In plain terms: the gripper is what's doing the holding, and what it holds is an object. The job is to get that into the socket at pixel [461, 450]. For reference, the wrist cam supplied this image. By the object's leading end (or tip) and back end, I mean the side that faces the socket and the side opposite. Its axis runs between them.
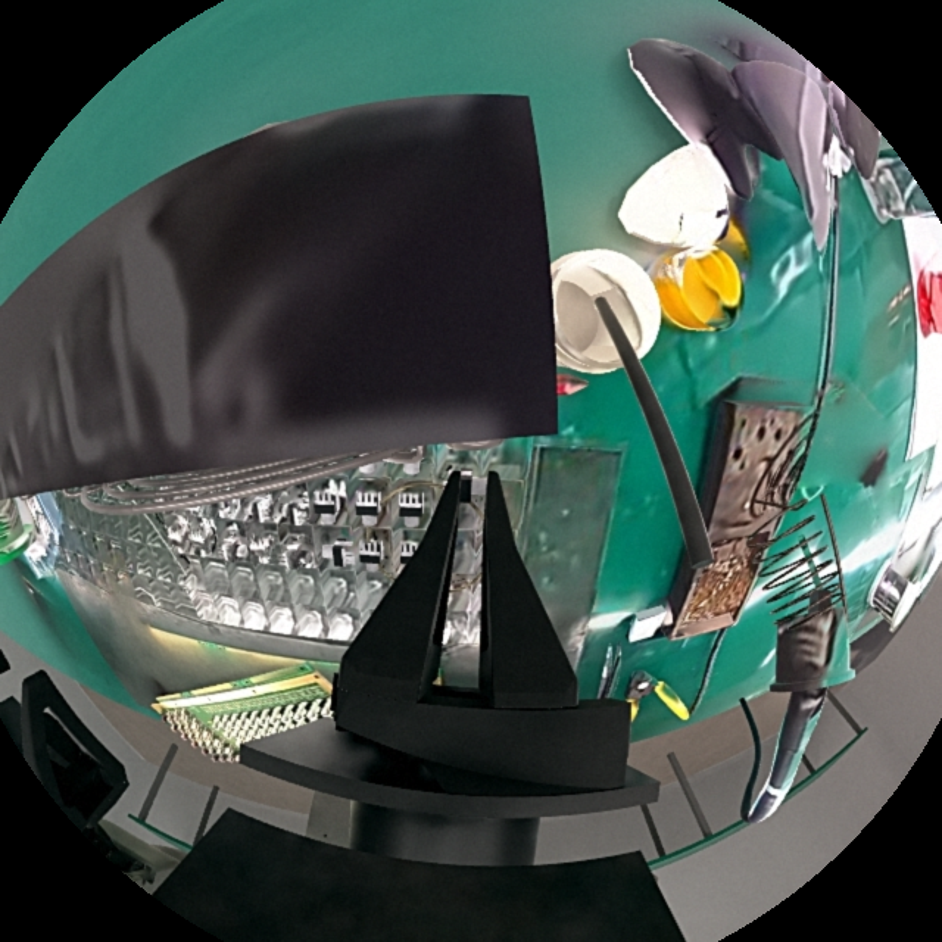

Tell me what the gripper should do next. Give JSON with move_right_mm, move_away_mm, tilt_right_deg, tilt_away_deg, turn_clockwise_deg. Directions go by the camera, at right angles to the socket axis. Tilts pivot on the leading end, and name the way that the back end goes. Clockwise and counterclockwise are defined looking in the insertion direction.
{"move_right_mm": 0.1, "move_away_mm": -8.6, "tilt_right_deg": 6, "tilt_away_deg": -4, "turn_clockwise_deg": 0}
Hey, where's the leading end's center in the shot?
[466, 480]
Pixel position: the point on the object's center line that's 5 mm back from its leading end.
[465, 485]
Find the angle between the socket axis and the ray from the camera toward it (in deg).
16
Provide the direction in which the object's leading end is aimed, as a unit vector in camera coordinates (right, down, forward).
[0.03, -0.41, 0.91]
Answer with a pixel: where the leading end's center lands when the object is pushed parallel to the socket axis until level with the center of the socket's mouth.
[464, 469]
